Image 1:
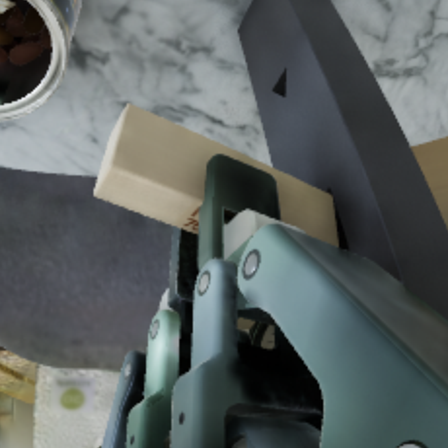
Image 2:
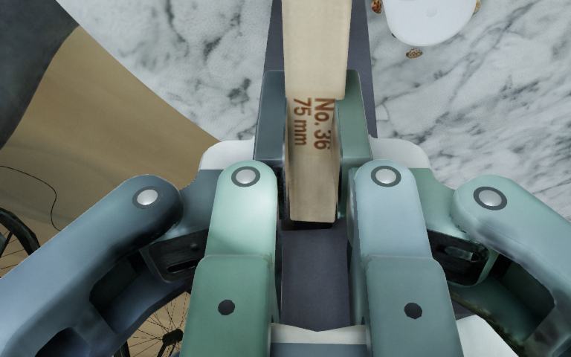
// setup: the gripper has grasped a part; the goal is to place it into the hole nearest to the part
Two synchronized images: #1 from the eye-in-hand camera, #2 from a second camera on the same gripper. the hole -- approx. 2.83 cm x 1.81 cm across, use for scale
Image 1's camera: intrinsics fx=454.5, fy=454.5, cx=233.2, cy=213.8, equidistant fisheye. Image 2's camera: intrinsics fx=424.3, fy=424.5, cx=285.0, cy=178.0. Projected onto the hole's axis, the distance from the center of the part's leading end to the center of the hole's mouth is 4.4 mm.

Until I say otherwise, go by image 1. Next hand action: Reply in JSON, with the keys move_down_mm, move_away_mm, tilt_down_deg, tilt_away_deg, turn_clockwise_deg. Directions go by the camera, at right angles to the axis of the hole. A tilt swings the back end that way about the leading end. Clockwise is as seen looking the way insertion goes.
{"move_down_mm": -0.5, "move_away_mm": 4.4, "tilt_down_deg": 13, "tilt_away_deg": 2, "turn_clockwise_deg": -1}

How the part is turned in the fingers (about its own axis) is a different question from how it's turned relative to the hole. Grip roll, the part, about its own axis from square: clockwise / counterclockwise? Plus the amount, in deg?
Clockwise, 4°
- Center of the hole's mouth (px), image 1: (326, 233)
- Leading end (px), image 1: (323, 234)
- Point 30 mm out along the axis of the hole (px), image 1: (249, 225)
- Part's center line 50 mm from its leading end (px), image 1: (189, 180)
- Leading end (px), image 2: (314, 194)
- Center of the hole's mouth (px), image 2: (307, 195)
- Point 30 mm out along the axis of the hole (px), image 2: (291, 141)
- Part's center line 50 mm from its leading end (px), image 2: (317, 66)
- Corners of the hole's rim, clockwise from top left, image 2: (285, 165), (332, 161), (332, 228), (280, 231)
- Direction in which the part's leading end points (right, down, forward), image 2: [0.03, 0.70, 0.71]
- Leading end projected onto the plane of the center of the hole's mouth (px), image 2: (316, 201)
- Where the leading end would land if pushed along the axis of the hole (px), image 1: (333, 236)

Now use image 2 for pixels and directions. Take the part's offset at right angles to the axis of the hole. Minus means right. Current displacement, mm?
-2.4 mm

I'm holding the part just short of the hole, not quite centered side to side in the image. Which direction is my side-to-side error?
Rightward.

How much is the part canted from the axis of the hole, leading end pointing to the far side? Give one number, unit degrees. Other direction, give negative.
-7
